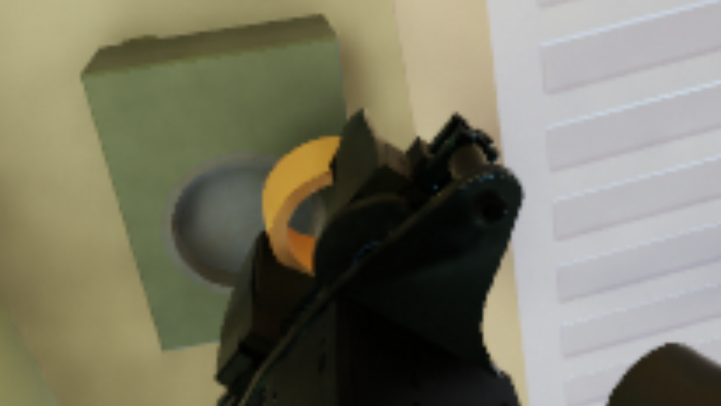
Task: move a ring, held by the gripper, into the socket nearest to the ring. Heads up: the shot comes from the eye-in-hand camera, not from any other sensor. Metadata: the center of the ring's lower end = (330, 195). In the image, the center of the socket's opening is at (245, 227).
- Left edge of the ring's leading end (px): (262, 210)
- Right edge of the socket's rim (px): (315, 215)
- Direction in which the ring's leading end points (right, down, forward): [-0.22, -0.59, 0.77]
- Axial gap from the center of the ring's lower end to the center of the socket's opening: 10.1 mm
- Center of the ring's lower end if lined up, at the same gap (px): (246, 243)
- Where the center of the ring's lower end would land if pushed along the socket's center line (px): (326, 181)

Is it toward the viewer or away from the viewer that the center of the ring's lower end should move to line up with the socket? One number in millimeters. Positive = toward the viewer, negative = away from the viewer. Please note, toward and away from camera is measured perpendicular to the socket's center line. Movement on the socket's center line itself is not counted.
-11.0

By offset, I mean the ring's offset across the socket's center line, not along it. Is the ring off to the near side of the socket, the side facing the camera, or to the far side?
near

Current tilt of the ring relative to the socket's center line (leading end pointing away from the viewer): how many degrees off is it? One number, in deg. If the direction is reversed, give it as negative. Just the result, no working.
-11.6

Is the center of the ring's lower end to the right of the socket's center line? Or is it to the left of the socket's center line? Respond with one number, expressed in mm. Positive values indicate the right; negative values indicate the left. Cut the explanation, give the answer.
27.1

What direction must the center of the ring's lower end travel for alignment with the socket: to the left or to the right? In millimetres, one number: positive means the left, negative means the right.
27.1
